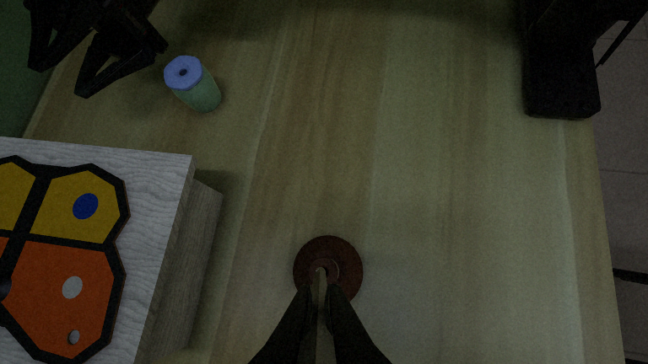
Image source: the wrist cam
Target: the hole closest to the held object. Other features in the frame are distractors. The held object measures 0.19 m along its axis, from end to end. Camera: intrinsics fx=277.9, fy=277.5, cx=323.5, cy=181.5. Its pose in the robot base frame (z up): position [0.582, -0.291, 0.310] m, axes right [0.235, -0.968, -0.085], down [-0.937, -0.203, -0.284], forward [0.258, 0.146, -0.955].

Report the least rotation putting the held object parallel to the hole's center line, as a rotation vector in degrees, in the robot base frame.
[-6, 3, 0]
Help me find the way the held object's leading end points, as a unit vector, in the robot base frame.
[0.06, 0.11, -0.99]
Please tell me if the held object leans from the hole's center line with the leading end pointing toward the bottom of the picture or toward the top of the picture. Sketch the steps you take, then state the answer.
Leading end at (320, 271)
50 mm back along its center line: (320, 281)
If it were straight, that would be at (311, 273)
The difference has a component of 8.0 px toward the bottom of the picture
At about 1.87 px/mm, that's 8.0 / 1.87 = 4.3 mm
Its back end leans asin(4.3 / 50) = 5° that way, so its leading end points toward the top of the picture
Final answer: up
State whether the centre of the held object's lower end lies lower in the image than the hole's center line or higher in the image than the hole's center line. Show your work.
Leading end at (320, 271), hole at (322, 272)
Gap along the axis ≈ 34.9 mm
Pushed straight in, it lands at (324, 270)
Its miss has a component of 2.1 px toward the top of the picture
Scale that way ≈ 1.22 px/mm
Offset = 2.1 / 1.22 = 1.7 mm
Final answer: higher
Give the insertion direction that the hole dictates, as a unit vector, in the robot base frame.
[0.00, 0.00, -1.00]
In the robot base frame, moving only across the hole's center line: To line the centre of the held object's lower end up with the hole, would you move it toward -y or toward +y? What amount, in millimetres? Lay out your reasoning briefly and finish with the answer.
Move to the right ≈ -1.4 mm, along [0.24, -0.97, 0.00]
Move toward the bottom of the picture ≈ 1.7 mm, along [-0.97, -0.24, 0.00]
y: -1.4 × -0.97 + 1.7 × -0.24 = 1.0 mm
Final answer: +y, 1.0 mm
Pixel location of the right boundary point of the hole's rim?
(328, 272)
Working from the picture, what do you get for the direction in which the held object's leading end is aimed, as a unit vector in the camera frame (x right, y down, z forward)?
[-0.01, 0.20, 0.98]
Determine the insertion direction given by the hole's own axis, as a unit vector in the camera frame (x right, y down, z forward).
[0.08, 0.28, 0.96]
